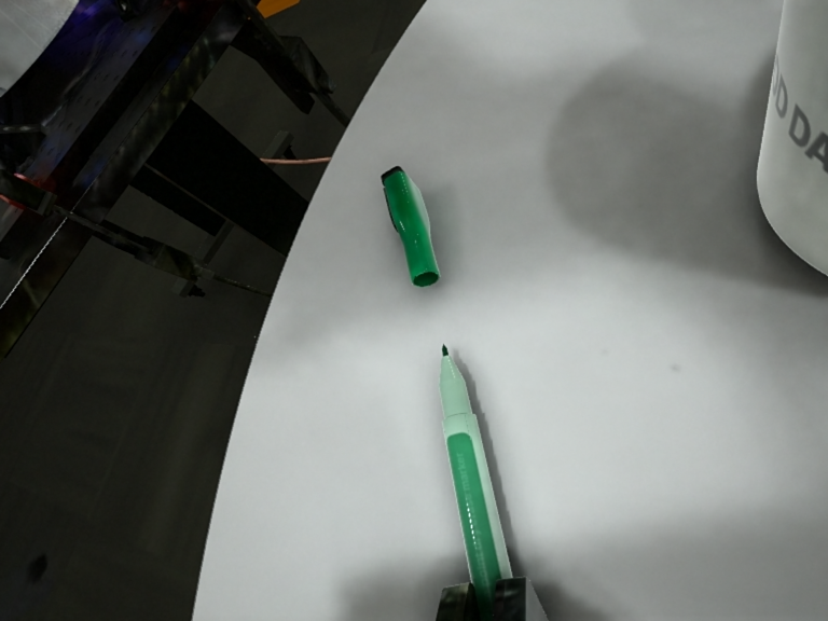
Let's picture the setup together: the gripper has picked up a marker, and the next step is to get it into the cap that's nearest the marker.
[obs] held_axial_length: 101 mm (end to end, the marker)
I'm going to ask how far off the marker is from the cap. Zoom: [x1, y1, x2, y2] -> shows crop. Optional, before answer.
[310, 250, 540, 480]
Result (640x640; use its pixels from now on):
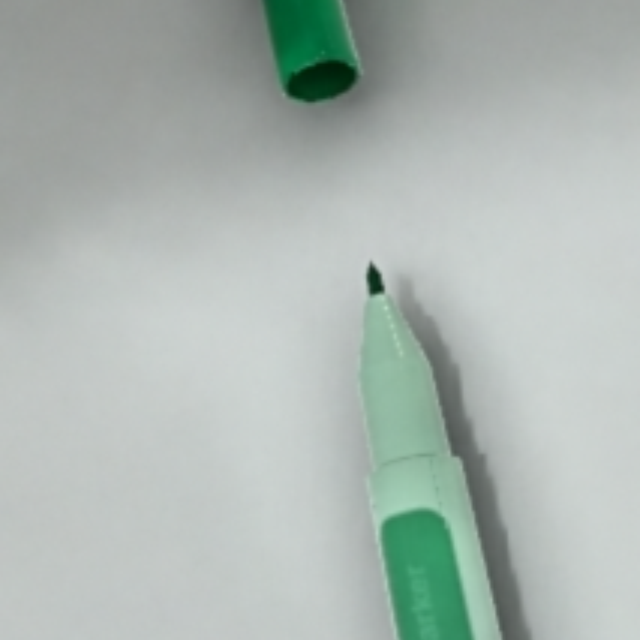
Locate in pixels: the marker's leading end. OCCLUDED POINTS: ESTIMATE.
(370, 259)
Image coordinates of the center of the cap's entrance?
(321, 81)
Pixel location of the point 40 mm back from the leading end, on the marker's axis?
(444, 618)
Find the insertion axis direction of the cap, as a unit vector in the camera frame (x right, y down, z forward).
[-0.21, -0.86, 0.46]
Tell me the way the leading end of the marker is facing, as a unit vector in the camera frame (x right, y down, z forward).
[-0.15, -0.86, 0.49]
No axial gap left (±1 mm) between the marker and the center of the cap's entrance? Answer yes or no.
no
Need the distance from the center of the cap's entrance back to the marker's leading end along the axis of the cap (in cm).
2.5 cm
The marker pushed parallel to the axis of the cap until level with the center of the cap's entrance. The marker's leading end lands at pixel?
(323, 84)
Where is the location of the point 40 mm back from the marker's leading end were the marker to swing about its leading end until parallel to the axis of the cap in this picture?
(464, 615)
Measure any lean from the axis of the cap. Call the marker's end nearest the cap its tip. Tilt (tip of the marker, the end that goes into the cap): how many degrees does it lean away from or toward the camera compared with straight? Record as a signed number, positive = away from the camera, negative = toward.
1.9°
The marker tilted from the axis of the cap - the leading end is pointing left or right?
right
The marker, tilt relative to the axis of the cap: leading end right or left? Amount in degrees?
right, 3.0°
